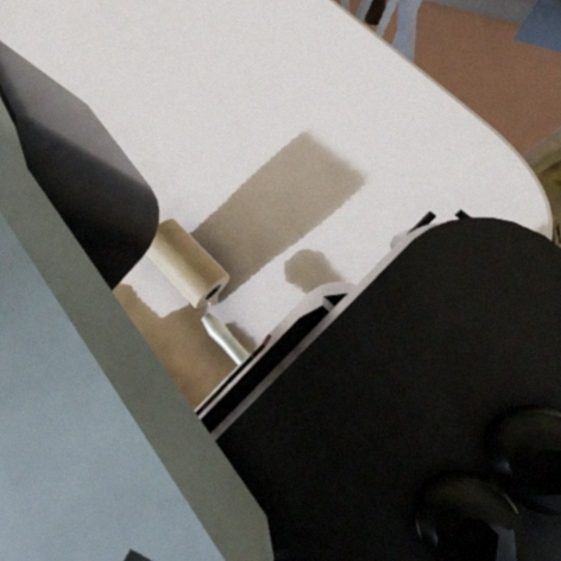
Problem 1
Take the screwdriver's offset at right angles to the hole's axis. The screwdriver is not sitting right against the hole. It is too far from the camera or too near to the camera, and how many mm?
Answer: Too far from the camera, by 5.2 mm.

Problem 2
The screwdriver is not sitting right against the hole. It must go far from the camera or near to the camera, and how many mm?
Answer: Near to the camera, by 5.2 mm.

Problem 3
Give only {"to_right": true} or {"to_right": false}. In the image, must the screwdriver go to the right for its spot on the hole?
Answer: {"to_right": true}

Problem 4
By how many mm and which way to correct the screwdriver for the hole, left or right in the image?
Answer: 6.7 mm right
